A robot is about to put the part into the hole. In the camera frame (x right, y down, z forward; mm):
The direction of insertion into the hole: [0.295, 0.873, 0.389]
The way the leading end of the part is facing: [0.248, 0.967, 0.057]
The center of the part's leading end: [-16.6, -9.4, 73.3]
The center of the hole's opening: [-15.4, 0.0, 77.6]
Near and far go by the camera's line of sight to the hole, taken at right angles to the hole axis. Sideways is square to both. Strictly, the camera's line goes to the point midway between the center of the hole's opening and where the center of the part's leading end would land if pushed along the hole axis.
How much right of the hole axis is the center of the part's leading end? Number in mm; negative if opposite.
2
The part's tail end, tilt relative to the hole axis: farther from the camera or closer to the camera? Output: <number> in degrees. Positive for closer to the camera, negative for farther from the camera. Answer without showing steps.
-19
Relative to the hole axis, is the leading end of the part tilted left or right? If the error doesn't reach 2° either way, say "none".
Left
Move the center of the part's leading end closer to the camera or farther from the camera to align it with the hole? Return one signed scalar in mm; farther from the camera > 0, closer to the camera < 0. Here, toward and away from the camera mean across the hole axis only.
1
